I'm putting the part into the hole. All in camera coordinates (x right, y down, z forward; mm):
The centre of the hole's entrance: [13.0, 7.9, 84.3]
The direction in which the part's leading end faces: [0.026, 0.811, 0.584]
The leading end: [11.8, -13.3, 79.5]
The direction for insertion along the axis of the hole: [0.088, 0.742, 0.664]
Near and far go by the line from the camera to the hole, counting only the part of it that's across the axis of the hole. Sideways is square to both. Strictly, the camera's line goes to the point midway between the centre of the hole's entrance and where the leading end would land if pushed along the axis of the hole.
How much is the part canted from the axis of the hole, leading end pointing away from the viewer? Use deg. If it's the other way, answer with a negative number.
-6
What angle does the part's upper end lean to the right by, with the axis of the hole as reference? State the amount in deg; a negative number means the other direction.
3
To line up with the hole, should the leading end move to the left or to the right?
right
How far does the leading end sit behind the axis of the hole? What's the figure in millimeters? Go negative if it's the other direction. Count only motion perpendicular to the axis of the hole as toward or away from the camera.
10.5
